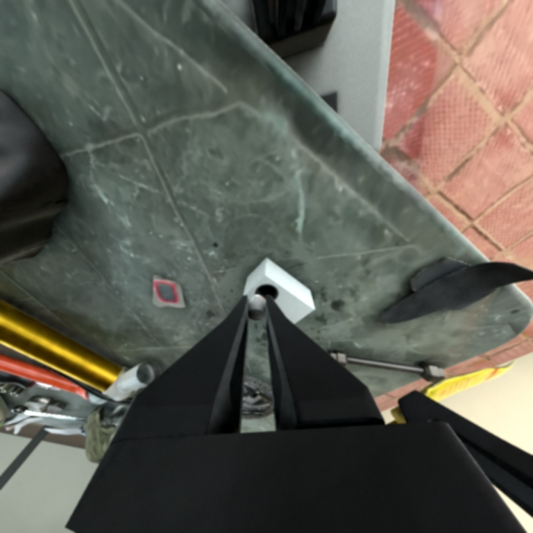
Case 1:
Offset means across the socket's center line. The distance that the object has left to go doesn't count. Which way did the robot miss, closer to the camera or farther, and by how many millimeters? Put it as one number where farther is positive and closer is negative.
-8.3 mm
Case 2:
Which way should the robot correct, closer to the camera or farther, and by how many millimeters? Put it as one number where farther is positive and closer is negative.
+8.3 mm
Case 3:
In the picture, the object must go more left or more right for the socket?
More right
